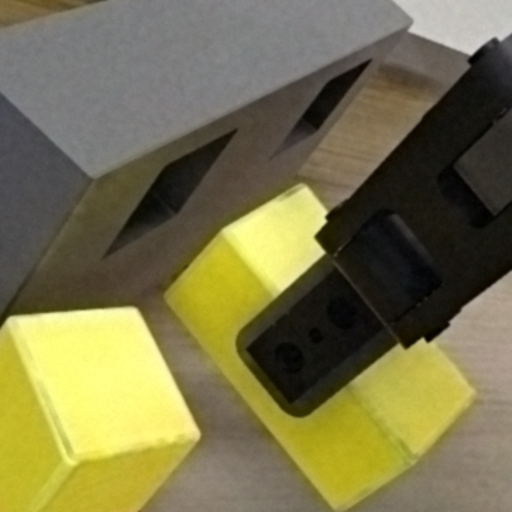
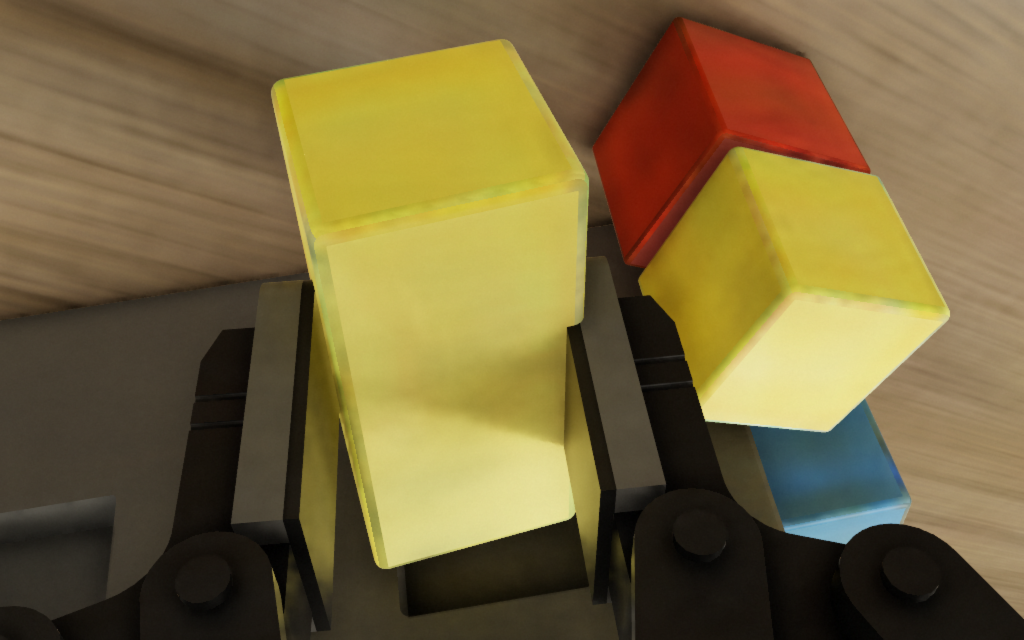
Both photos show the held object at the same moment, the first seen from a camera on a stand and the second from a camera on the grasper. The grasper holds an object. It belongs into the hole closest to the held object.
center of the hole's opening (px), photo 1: (170, 192)
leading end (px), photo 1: (232, 237)
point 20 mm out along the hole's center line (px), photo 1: (237, 255)
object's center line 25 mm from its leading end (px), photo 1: (304, 325)
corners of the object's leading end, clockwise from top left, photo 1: (221, 227), (305, 178), (242, 245), (159, 296)
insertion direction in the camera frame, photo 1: [-0.73, -0.68, 0.04]
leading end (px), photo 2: (454, 468)
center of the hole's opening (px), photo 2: (486, 514)
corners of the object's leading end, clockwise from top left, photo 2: (339, 420), (518, 376), (579, 521), (378, 576)
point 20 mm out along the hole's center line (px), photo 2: (474, 450)
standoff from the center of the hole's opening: 16 mm
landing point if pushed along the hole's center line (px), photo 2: (465, 518)
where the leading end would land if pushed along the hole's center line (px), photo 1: (179, 187)

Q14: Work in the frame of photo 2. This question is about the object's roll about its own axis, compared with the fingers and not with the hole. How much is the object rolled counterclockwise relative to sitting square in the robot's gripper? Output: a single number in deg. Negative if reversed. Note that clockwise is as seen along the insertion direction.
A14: 11.6

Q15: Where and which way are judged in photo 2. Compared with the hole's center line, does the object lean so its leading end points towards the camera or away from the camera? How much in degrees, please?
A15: 5.9 deg towards

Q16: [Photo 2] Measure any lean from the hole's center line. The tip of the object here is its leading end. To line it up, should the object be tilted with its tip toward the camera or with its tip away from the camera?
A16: Tilt it 5.9° with its tip away from the camera.

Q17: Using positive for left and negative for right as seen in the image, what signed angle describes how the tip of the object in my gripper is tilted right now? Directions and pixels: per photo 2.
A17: 4.4°

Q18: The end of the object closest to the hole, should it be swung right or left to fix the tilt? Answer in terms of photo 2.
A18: It should be swung right.

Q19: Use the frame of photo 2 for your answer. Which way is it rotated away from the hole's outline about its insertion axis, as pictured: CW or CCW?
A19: CCW

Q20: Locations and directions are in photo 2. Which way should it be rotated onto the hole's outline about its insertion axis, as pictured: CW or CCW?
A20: CW

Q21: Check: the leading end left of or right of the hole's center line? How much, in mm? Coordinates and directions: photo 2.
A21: 3 mm left

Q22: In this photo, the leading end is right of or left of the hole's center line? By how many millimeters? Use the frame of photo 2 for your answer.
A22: 3 mm left
